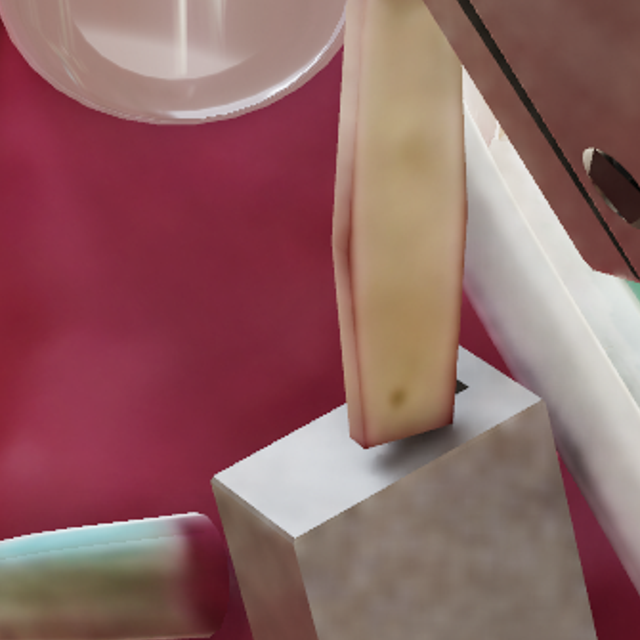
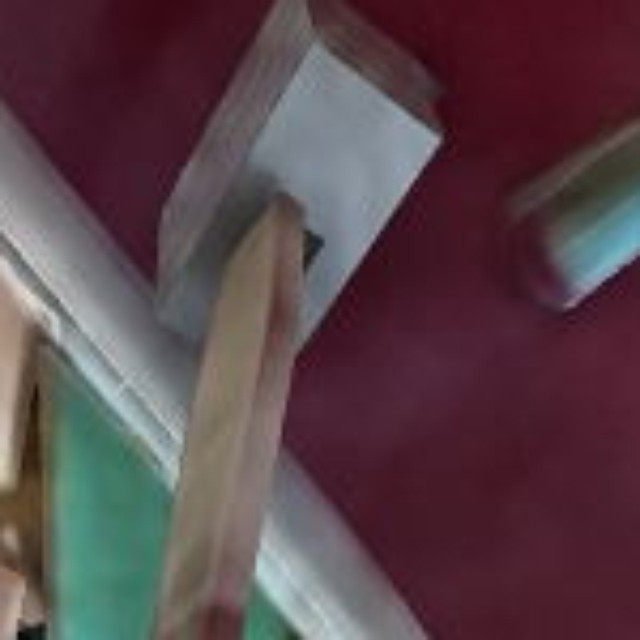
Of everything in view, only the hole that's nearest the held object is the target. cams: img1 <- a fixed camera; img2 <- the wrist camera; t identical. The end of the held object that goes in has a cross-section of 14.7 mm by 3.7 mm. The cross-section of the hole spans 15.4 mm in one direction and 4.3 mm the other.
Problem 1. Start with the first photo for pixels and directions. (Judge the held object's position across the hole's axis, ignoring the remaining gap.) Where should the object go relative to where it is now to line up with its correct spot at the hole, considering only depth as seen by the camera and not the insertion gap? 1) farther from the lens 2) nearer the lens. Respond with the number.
1
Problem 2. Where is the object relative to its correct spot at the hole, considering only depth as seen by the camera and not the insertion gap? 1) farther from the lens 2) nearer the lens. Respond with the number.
2
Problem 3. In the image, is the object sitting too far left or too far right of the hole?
Left
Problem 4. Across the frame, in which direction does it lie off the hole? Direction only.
left
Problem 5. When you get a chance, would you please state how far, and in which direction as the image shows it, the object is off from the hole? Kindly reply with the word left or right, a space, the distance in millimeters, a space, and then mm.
left 1.6 mm
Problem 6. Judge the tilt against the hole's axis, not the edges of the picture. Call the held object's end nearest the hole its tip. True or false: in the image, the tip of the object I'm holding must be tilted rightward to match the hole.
True
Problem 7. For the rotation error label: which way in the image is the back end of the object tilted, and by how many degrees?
Right, 12.6°
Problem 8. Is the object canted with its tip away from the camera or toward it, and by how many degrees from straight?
Tip toward the camera, 6.1°
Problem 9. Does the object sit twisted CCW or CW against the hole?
It sits twisted 3.3° CW.
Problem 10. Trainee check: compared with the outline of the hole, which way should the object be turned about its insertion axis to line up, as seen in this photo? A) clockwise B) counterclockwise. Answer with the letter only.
B
